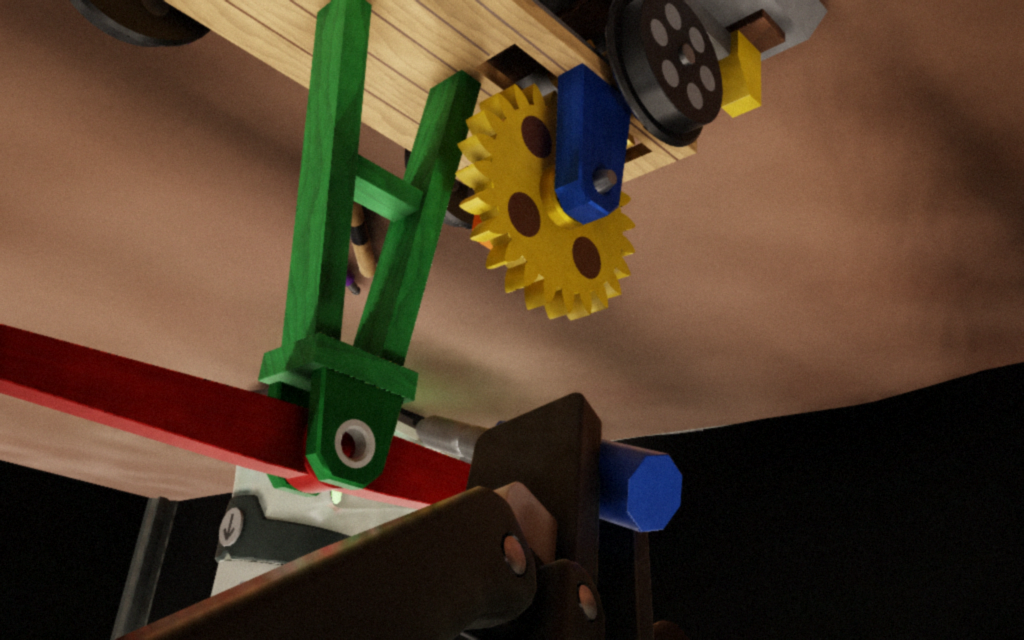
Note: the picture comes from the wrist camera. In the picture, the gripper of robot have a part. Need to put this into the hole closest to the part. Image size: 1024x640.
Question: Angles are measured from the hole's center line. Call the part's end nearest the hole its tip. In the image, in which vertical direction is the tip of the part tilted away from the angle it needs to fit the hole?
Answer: Up
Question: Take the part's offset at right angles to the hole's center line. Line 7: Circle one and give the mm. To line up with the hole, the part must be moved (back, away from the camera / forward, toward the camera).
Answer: Back, away from the camera, 2.3 mm
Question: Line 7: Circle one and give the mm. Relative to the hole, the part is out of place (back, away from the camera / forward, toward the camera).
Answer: Forward, toward the camera, 2.3 mm
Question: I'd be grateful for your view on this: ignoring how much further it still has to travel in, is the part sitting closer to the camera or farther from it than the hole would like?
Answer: closer
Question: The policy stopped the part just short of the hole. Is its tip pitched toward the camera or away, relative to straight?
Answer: Its tip is pitched away from the camera.
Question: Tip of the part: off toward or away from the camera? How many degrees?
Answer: Away, 11.9°
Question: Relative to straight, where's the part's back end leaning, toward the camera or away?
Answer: It's leaning toward the camera.
